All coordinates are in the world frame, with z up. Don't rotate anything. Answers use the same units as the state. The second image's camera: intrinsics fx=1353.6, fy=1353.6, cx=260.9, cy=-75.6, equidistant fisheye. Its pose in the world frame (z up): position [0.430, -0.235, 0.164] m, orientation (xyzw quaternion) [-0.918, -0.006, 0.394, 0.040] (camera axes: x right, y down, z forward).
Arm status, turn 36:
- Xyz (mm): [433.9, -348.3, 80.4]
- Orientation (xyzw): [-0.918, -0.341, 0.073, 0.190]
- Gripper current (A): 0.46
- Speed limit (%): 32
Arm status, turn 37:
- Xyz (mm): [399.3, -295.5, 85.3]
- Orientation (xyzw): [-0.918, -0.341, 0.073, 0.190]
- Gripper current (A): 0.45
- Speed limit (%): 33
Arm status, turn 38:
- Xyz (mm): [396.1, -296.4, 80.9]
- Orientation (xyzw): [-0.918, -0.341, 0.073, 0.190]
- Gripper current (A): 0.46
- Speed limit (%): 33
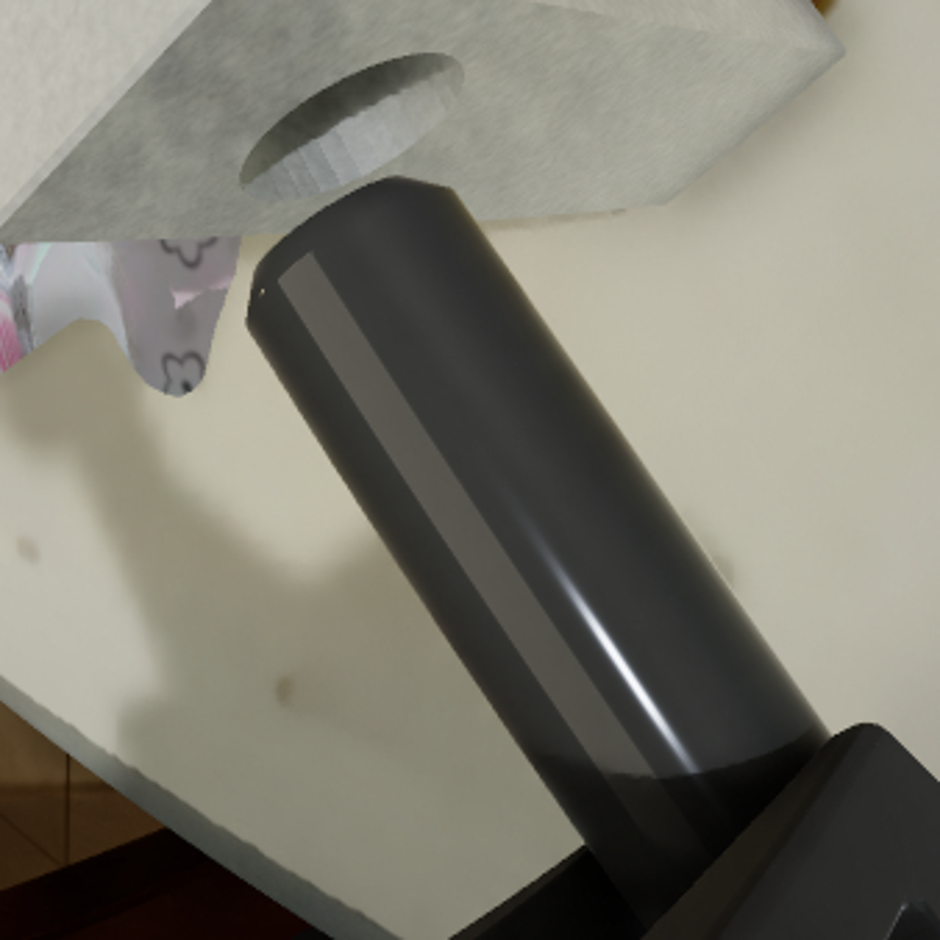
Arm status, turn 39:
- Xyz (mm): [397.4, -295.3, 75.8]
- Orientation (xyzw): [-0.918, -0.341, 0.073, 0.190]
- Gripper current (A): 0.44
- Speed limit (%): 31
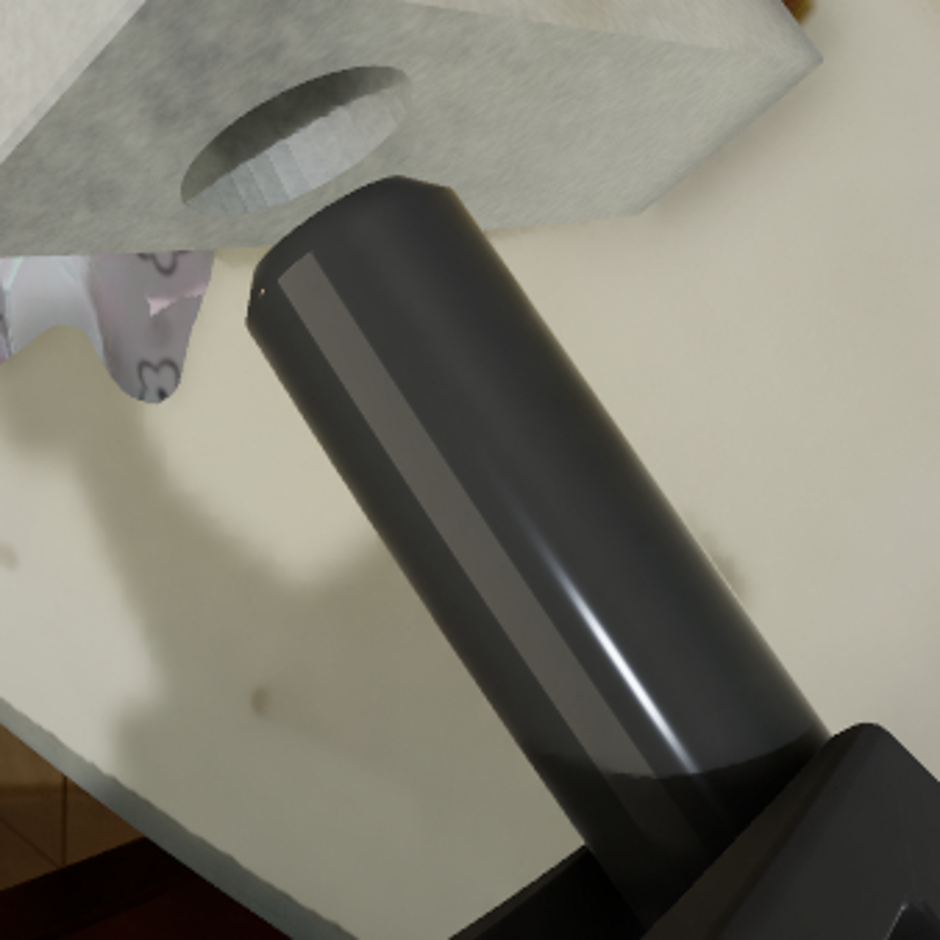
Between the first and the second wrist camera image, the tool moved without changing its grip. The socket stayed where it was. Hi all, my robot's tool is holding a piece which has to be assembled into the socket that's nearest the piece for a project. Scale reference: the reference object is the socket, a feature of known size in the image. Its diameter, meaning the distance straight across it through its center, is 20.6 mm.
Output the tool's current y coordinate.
-295.3
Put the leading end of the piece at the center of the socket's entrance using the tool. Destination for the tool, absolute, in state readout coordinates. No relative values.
[392.8, -289.2, 75.1]
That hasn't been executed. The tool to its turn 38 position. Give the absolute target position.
[396.1, -296.4, 80.9]
